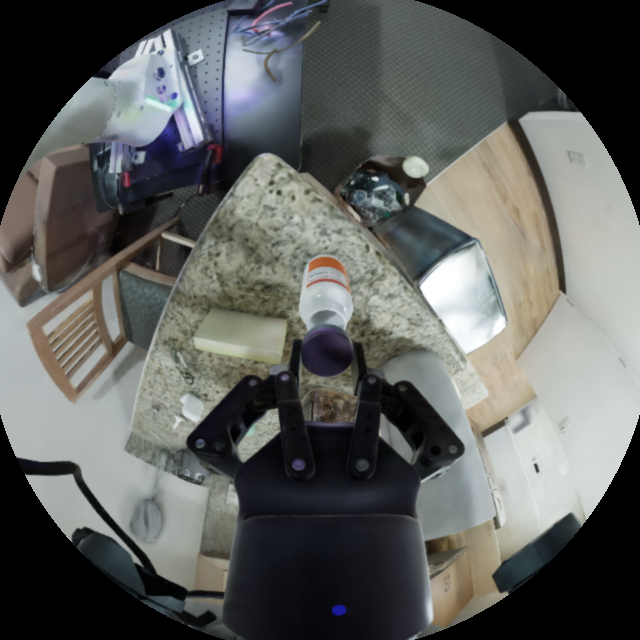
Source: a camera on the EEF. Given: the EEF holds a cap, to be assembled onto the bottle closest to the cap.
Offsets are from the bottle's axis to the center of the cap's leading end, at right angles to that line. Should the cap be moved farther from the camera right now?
No
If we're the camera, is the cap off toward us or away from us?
away from us
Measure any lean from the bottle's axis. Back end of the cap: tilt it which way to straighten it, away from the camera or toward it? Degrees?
Away from the camera, 15.5°
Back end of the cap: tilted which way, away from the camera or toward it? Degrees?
Toward the camera, 15.5°
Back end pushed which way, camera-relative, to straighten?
Away from the camera.
